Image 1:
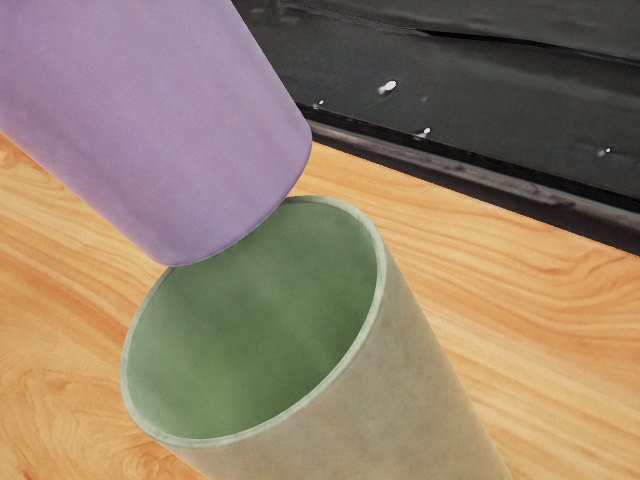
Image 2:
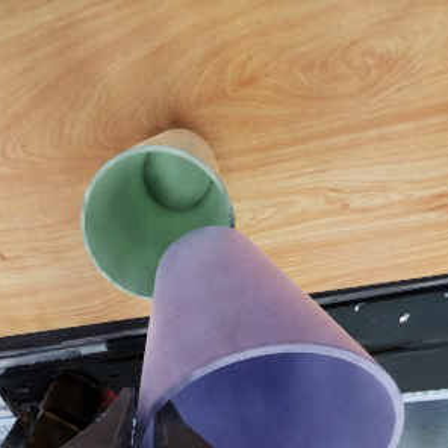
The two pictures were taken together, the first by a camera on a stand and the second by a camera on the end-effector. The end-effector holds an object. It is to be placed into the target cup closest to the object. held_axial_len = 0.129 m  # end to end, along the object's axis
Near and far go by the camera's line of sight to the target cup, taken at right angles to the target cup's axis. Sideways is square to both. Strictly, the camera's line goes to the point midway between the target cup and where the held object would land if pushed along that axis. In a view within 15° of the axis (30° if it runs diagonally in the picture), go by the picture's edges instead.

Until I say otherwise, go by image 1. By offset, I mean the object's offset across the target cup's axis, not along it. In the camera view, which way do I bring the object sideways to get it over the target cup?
To the left
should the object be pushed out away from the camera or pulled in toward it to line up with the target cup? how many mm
pulled in toward the camera, 32.5 mm
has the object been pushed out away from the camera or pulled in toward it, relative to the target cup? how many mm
pushed out away from the camera, 32.5 mm
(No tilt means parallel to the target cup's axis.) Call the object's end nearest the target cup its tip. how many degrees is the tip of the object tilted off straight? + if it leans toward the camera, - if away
+10°
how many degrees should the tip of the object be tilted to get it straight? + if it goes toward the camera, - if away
-10°
